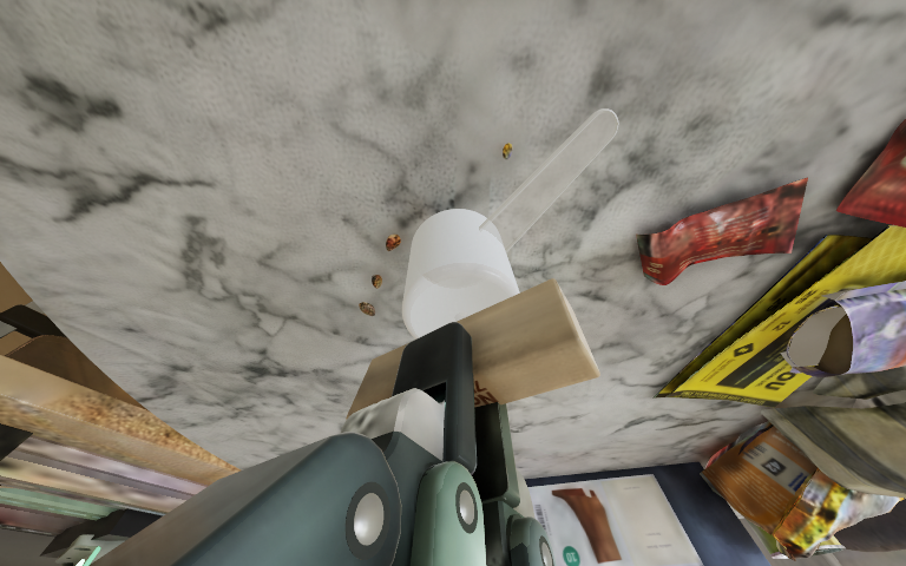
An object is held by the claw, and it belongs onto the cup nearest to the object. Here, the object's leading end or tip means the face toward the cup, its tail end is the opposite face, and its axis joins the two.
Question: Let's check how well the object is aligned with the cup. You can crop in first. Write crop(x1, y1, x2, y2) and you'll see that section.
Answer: crop(310, 220, 640, 550)
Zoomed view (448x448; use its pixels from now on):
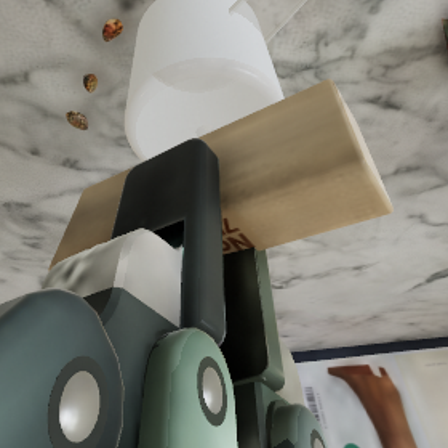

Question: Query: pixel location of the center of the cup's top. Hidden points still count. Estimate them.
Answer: x=206, y=134

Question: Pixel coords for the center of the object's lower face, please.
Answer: x=203, y=159

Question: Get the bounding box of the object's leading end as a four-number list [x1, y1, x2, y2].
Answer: [82, 75, 356, 216]

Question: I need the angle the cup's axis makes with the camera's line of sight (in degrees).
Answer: 45

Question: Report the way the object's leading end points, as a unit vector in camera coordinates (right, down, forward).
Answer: [0.10, -0.55, 0.83]

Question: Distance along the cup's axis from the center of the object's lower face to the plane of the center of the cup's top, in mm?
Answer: 6.1 mm

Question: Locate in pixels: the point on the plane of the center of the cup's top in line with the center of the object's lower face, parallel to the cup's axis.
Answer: x=202, y=141

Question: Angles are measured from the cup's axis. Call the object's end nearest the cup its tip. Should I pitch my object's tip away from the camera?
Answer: No.

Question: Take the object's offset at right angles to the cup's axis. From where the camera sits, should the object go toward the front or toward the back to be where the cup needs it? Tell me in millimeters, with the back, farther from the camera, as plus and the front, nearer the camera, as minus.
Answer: -2.9 mm
